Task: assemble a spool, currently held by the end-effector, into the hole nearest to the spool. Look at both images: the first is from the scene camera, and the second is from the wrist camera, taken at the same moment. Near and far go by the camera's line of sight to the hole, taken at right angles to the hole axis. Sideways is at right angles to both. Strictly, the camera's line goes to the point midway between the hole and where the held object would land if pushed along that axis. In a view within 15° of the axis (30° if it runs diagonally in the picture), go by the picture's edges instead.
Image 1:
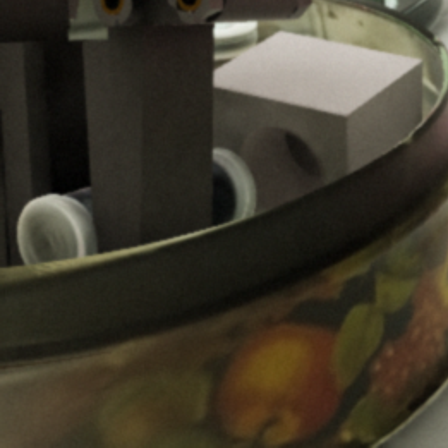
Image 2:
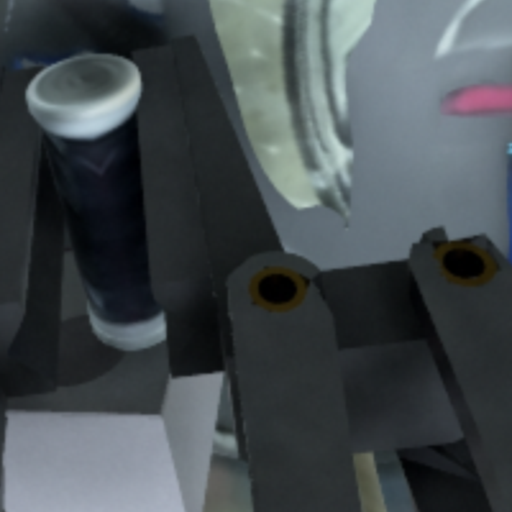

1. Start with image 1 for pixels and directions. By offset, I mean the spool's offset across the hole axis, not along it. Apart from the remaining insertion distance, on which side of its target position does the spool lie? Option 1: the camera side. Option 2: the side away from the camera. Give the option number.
2
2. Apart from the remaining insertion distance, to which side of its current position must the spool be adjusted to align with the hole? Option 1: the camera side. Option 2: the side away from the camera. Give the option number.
1
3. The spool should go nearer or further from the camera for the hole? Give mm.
Nearer, 13.5 mm.
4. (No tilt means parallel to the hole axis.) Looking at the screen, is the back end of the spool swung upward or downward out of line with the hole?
upward
